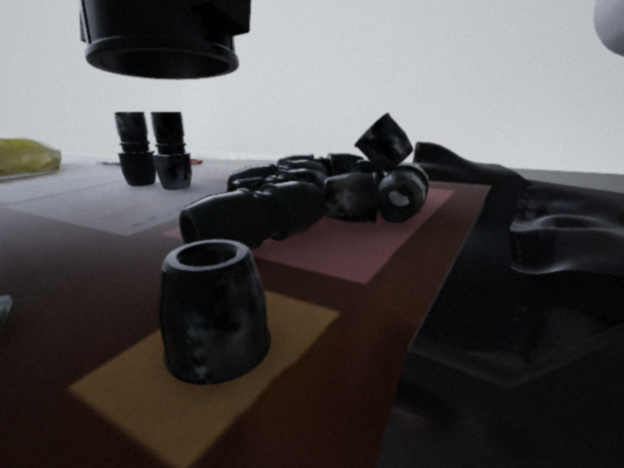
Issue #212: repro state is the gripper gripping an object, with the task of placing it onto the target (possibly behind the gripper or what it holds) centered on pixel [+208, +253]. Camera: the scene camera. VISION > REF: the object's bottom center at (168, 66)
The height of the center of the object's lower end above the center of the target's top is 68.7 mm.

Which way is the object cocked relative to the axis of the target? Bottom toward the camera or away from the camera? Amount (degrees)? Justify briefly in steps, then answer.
If it were straight, the object would be seen about 96° from end-on
It's seen about 102° from end-on
Its top leans 102 - 96 = 6° away from the camera, so its bottom points toward the camera
Answer: Toward, 6 degrees
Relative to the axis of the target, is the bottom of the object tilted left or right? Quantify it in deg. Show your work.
Bottom at (168, 66)
10 mm back along its center line: (163, 33)
If it were straight, that would be at (163, 32)
The difference has a component of 0.0 px left
At about 3.31 px/mm, that's 0.0 / 3.31 = 0.0 mm
Its top leans asin(0.0 / 10) = 0° that way
Answer: 0 degrees
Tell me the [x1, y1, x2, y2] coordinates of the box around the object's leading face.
[85, 47, 239, 79]
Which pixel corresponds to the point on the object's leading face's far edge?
(171, 79)
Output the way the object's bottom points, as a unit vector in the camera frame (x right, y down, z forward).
[0.04, 0.97, 0.25]
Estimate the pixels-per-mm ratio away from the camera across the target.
0.9
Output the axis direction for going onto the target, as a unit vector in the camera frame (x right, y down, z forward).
[0.01, 0.94, 0.35]
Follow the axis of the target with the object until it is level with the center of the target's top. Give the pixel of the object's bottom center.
(194, 254)
